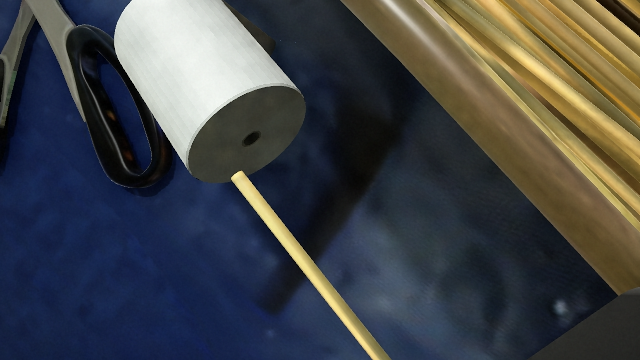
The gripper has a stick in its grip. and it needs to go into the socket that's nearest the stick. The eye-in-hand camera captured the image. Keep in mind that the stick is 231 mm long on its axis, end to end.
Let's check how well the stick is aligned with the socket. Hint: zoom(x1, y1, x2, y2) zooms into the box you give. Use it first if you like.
zoom(130, 100, 300, 270)
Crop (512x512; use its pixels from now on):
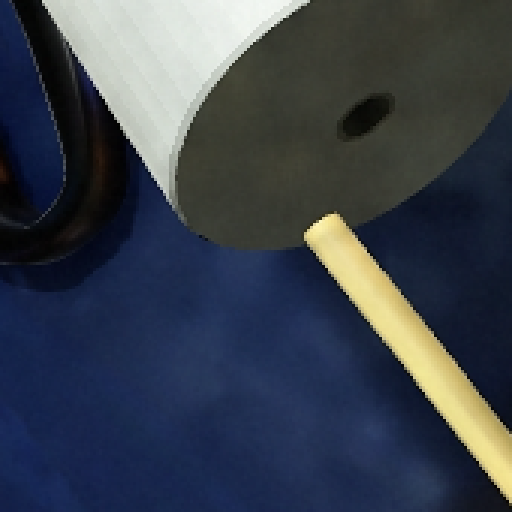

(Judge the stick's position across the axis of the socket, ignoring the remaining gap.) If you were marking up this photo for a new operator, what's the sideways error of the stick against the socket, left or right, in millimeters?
Left, 9 mm

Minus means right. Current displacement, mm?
9 mm

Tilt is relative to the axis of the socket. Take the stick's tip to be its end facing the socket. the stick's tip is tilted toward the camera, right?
yes

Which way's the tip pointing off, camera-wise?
Toward the camera.

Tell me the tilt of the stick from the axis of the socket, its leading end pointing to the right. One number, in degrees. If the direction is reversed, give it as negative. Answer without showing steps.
-3

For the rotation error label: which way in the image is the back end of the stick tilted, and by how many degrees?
Right, 3°

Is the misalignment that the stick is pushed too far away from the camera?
No

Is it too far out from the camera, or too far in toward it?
Too far in toward the camera, 3 mm.

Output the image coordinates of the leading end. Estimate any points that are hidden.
(320, 225)

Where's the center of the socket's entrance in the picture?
(365, 117)

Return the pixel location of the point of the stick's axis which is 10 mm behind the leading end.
(387, 309)

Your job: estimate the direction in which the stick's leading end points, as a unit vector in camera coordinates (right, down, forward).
[-0.64, -0.77, 0.07]

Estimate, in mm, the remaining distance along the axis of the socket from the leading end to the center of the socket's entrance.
9 mm

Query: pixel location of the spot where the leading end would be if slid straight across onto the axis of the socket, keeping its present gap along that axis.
(412, 179)

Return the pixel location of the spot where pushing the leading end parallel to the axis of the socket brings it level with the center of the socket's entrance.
(274, 159)

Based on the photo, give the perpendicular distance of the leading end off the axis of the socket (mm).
10
